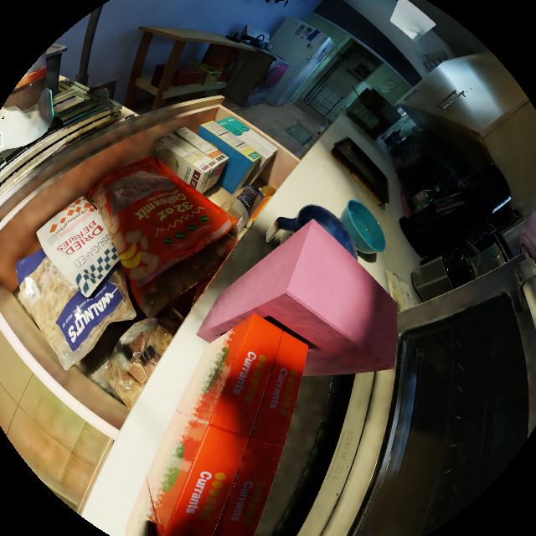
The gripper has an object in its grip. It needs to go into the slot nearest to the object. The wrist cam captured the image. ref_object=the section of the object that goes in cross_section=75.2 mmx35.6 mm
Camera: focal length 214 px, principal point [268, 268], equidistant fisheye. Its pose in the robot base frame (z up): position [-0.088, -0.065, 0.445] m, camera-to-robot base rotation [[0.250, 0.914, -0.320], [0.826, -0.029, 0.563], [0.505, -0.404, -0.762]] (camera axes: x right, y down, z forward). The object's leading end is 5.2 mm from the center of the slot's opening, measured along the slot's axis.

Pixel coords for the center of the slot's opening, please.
[259, 342]
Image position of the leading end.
[247, 347]
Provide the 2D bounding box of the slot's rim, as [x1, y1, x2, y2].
[215, 315, 323, 357]
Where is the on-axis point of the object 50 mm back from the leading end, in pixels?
[219, 421]
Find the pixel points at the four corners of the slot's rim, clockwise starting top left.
[215, 335], [269, 315], [323, 349], [253, 357]
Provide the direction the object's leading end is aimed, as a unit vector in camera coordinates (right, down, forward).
[0.27, -0.65, 0.71]
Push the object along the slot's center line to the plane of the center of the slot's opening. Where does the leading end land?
[251, 340]
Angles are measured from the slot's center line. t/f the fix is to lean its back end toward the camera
false
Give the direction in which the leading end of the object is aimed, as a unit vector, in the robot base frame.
[-0.76, 0.64, -0.14]
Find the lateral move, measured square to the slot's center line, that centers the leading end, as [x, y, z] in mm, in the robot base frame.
[2.9, 3.4, 3.4]
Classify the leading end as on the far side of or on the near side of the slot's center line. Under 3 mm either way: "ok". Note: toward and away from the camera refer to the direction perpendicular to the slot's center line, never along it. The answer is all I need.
ok
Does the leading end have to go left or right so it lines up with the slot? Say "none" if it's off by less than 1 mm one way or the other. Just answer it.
right
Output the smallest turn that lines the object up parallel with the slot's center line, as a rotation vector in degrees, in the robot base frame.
[5, 6, 0]
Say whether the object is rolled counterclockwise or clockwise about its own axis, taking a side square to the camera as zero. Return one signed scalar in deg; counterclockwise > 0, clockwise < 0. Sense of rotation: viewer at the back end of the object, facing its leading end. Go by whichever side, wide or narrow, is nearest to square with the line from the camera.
-21
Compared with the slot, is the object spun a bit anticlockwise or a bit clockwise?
anticlockwise
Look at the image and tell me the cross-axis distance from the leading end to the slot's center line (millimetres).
5.7 mm
